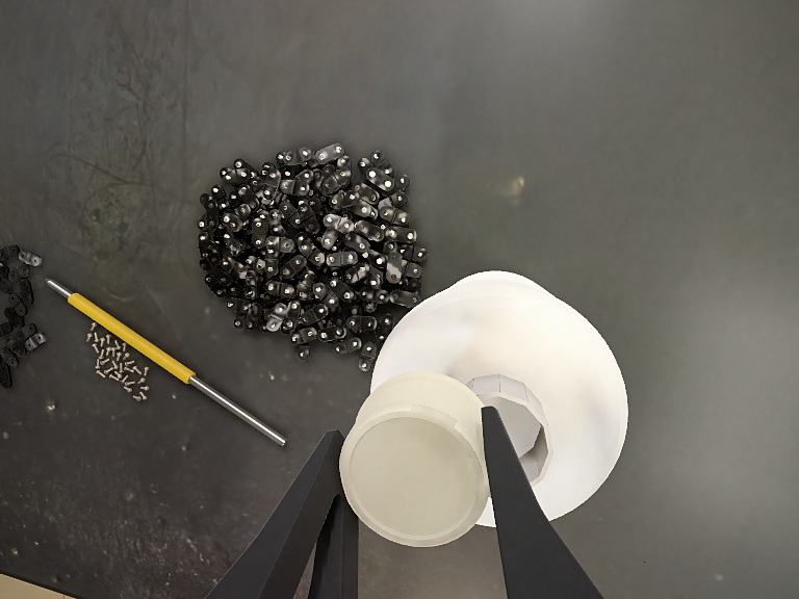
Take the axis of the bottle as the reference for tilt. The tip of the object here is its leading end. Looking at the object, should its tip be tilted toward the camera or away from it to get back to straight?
away
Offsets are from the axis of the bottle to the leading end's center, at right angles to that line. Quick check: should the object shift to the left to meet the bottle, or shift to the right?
It should shift to the right.
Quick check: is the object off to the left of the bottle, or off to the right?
It's off to the left.
